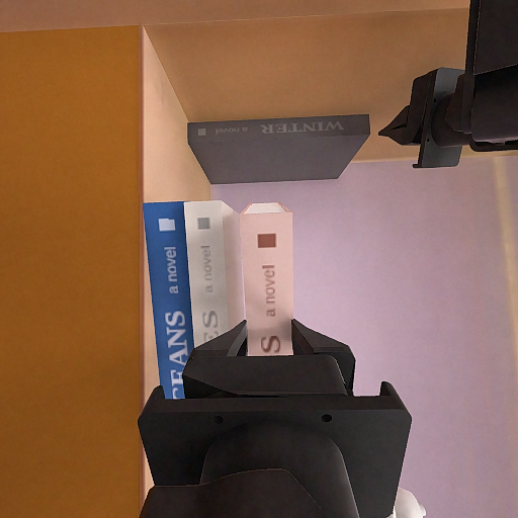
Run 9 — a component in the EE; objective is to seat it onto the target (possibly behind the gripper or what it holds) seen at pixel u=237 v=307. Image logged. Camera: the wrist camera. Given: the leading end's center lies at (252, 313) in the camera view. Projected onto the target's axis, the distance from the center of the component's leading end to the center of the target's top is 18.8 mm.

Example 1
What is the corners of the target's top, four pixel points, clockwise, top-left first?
(221, 199), (239, 213), (246, 362), (235, 457)
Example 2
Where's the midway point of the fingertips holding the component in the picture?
(269, 326)
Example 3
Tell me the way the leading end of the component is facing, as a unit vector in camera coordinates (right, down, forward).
[-1.00, 0.04, 0.03]
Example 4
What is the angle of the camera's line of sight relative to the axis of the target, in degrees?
84 deg
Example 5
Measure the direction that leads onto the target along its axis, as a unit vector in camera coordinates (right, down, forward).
[-1.00, 0.04, 0.01]
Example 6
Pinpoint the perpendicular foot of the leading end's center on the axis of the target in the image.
(253, 306)
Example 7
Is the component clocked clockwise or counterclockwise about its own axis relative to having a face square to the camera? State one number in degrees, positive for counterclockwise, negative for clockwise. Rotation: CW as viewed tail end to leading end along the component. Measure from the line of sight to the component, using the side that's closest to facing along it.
28
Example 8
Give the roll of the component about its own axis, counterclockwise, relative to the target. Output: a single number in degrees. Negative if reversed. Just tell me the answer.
9
